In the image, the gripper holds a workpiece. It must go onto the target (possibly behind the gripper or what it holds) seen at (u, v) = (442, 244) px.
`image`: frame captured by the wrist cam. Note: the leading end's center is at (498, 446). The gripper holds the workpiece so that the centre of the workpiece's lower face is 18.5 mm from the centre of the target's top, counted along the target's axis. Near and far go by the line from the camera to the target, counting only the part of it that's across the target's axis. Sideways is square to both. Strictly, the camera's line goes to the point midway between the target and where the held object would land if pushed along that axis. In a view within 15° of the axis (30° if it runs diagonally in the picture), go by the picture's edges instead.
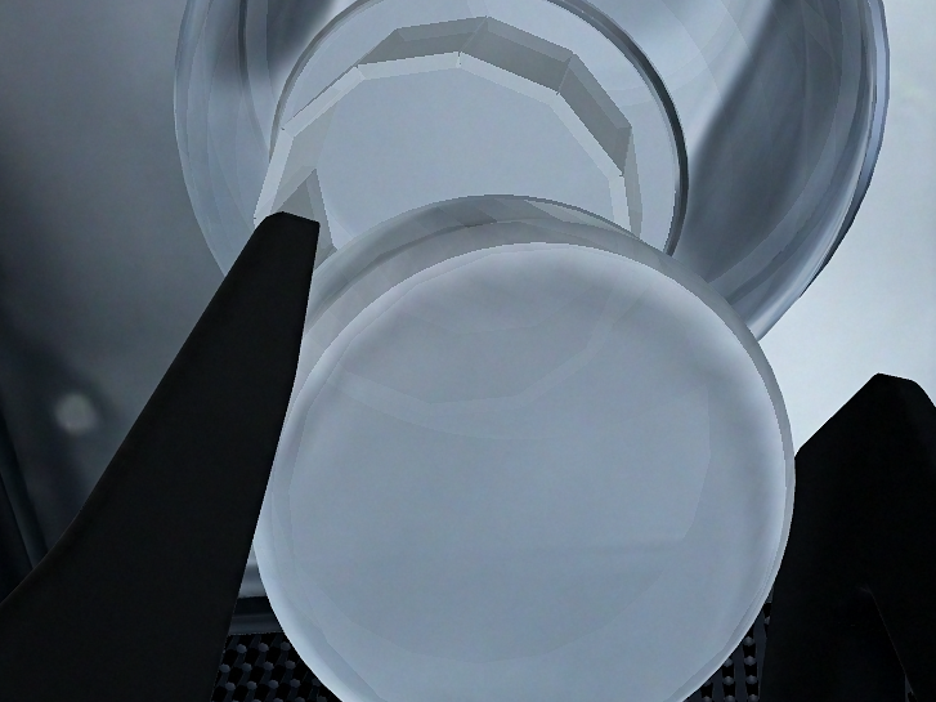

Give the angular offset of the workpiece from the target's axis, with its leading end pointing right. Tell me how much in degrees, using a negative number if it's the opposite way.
-12
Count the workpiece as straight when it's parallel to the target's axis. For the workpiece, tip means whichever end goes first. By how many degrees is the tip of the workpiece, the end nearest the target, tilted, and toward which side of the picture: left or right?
12° to the left
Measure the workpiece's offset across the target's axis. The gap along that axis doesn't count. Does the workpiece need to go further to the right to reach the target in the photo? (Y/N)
N
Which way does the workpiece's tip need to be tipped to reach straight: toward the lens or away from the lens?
Toward the lens, by 22°.
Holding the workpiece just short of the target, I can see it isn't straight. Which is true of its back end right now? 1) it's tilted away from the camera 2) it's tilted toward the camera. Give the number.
2
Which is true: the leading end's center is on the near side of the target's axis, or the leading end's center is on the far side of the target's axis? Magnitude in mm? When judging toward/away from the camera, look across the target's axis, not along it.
Far side, 7.8 mm
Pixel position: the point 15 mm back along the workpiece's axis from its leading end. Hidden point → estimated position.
(537, 488)
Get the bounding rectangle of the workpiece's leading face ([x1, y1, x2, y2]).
[237, 194, 738, 687]
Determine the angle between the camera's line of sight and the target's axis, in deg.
22 deg
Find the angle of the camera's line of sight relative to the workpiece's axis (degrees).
16 deg
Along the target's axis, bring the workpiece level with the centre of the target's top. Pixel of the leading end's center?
(524, 356)
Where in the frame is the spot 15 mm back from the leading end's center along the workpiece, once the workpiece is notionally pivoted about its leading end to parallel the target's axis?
(471, 541)
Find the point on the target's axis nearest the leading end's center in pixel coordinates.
(403, 320)
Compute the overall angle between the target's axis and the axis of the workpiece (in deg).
24 deg
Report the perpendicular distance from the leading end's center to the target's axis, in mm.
13.5 mm
